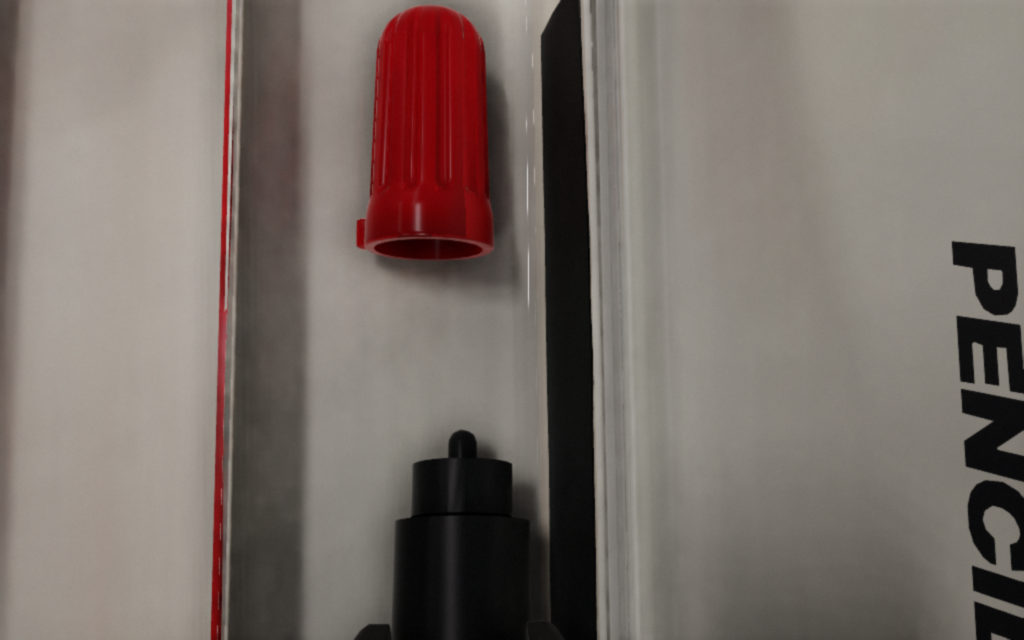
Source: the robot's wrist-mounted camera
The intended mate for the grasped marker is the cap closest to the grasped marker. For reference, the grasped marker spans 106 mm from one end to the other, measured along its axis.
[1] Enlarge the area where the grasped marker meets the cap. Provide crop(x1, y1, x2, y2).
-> crop(70, 10, 700, 640)
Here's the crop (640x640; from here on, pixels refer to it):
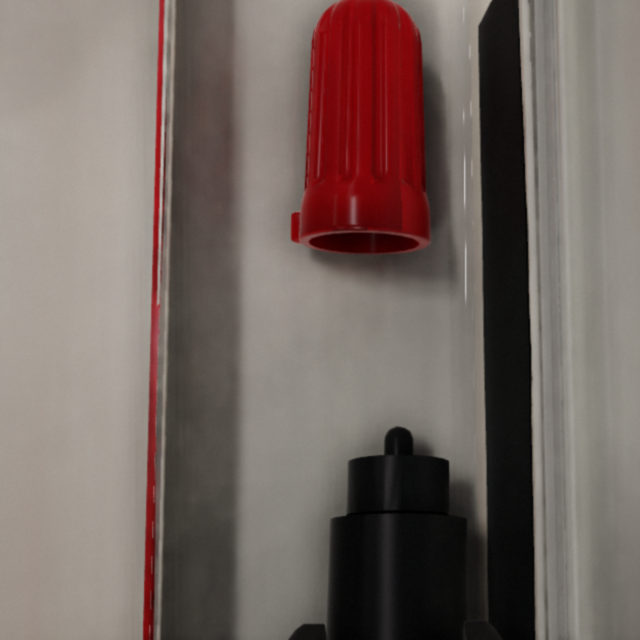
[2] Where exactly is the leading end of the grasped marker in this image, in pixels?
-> (398, 426)
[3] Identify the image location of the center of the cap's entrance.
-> (364, 243)
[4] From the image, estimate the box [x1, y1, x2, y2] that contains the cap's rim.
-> [308, 232, 418, 253]
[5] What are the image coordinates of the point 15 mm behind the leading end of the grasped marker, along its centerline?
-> (397, 539)
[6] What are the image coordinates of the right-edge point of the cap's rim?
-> (419, 244)
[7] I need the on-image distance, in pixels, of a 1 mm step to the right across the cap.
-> 7.3
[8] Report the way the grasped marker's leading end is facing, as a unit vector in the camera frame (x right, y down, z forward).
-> [-0.01, -0.95, 0.31]
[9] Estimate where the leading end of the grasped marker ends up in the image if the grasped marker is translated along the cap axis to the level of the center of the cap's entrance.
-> (399, 246)
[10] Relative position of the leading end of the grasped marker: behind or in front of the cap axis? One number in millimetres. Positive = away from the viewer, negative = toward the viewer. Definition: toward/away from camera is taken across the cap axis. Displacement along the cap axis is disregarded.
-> +2.1
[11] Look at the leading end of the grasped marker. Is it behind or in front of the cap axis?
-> behind
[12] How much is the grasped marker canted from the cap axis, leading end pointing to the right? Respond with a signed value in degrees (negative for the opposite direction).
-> 0
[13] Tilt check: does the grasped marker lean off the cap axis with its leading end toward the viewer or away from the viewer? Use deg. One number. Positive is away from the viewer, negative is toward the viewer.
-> +12
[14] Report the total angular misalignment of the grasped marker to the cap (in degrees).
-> 12
